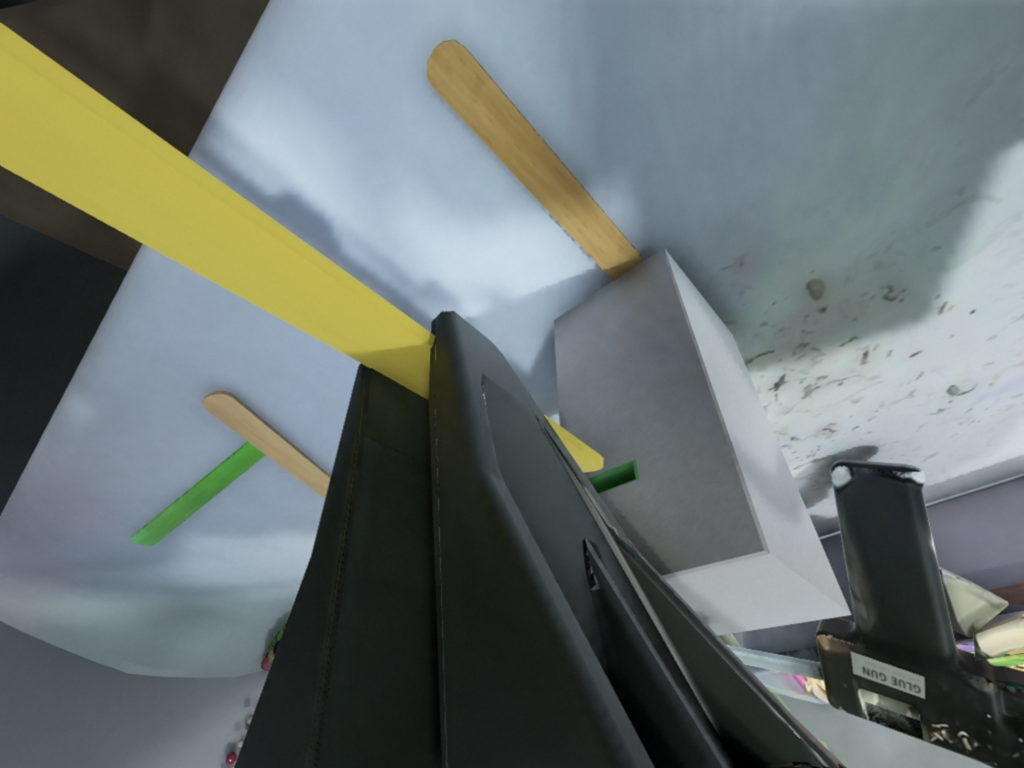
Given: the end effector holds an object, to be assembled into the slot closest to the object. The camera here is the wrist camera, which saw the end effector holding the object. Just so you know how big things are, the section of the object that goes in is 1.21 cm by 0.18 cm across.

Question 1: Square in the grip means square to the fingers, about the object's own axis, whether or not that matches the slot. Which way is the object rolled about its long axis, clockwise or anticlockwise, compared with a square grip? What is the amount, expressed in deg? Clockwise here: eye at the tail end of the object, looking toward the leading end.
Clockwise, 17°

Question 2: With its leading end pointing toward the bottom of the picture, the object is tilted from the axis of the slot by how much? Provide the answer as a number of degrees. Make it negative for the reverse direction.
-1

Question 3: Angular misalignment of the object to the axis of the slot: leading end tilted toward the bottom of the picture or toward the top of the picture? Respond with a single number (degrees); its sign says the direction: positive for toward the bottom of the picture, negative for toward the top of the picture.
-1

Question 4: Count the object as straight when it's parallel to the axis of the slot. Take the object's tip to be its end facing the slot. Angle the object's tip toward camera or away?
toward

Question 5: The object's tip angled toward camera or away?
away

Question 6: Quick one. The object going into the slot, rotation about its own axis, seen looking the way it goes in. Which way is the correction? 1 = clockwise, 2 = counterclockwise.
2

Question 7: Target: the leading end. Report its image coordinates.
(586,468)

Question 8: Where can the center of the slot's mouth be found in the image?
(606,480)

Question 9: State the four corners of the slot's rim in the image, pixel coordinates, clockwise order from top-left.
(580,482), (632,461), (635,479), (581,499)

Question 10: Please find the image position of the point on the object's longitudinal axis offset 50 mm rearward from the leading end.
(431,371)

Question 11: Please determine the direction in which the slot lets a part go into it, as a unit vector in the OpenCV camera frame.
[0.69, 0.49, 0.54]

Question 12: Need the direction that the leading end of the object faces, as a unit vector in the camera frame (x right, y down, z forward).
[0.58, 0.42, 0.70]

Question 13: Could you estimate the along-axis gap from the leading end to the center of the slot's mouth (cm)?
0.76 cm

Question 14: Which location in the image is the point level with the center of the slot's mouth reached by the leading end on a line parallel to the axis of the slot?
(606,480)

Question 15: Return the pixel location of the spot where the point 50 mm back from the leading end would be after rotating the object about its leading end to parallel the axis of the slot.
(407,351)
